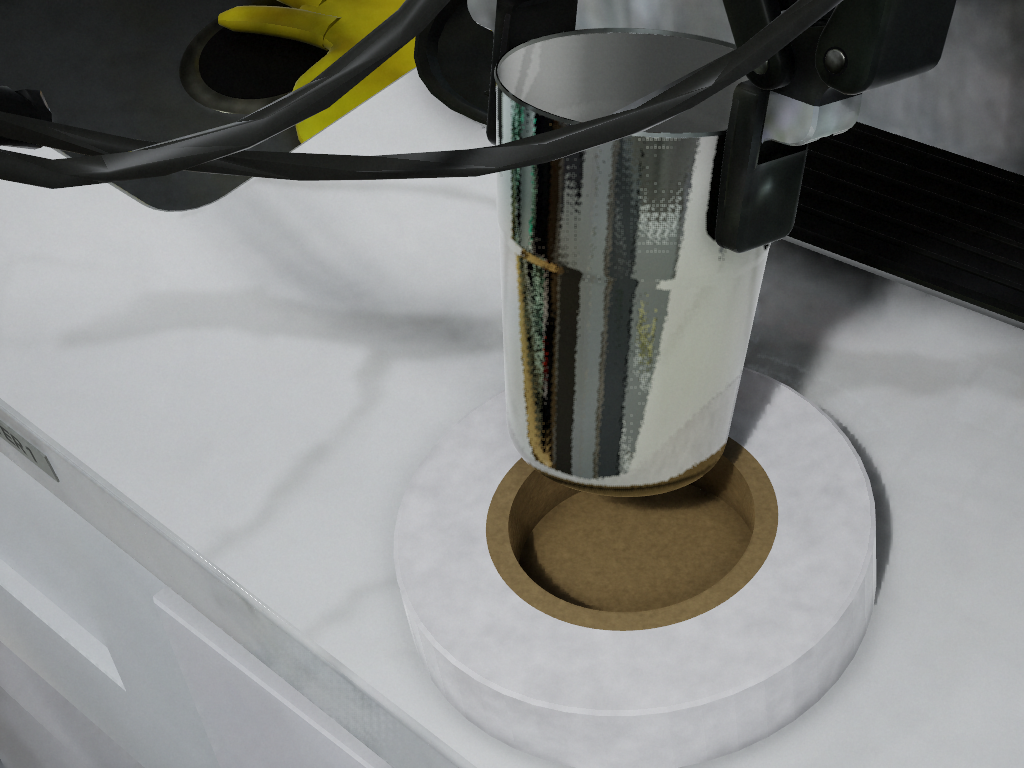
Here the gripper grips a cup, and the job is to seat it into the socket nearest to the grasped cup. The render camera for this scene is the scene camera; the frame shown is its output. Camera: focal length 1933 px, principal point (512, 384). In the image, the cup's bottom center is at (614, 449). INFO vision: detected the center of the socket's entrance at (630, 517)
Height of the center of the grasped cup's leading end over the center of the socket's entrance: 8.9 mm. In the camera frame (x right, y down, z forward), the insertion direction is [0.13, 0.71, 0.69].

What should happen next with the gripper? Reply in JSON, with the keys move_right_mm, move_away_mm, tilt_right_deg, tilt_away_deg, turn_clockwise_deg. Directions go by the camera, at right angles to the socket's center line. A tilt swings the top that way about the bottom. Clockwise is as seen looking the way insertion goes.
{"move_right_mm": 1.6, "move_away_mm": -15.0, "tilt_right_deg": -11, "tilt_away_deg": -14, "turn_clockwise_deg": 0}
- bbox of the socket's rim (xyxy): [509, 429, 755, 612]
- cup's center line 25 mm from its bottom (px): (621, 362)
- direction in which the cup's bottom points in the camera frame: [-0.04, 0.87, 0.50]
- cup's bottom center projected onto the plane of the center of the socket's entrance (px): (618, 474)
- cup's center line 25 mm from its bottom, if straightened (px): (604, 378)
